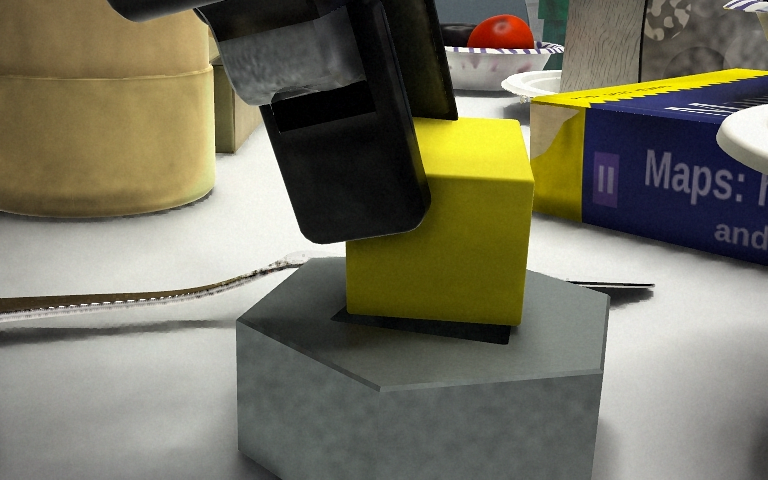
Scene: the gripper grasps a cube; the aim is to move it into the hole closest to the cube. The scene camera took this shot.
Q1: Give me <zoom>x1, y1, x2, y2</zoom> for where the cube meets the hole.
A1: <zoom>230, 90, 620, 480</zoom>
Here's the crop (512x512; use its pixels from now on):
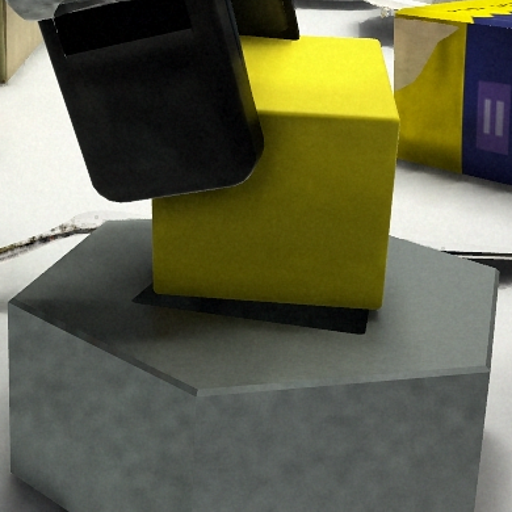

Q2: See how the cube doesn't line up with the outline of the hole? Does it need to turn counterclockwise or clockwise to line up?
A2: clockwise

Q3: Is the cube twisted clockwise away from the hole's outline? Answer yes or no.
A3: No

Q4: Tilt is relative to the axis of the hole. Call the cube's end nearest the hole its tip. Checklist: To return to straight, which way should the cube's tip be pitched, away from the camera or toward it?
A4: The tip should be pitched 12° toward the camera.

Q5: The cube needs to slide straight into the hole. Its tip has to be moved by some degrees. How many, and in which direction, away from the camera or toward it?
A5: 12 degrees, toward the camera.

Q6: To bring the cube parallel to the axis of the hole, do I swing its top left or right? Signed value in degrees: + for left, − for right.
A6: -1

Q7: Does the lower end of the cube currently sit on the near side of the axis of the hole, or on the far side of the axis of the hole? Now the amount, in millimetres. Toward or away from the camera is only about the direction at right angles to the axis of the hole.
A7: 2.9 mm to the far side

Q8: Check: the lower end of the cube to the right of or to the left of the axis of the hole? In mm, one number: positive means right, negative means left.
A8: 0.6

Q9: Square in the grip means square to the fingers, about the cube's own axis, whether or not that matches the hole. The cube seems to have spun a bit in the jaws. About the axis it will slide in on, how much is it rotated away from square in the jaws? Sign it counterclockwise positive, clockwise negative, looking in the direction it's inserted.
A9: 8°

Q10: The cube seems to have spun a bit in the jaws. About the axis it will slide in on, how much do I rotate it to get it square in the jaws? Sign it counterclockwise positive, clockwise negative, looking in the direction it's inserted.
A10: -8°

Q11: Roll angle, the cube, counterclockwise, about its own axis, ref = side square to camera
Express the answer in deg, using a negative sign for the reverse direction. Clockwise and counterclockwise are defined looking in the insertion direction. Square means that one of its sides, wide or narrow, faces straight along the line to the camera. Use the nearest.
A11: -3

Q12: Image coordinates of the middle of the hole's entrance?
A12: (267, 282)

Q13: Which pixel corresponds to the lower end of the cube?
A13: (272, 251)

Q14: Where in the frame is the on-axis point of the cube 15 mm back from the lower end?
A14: (276, 160)

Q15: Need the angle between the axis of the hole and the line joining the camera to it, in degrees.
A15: 69

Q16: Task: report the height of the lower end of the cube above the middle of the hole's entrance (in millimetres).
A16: 3.7

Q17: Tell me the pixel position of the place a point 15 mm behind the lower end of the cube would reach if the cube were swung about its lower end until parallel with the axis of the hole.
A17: (278, 152)

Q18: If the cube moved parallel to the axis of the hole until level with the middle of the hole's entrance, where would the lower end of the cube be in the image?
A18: (271, 275)

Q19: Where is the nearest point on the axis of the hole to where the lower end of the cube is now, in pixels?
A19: (268, 258)

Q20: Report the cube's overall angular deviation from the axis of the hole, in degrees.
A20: 12

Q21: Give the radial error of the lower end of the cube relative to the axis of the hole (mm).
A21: 3.0
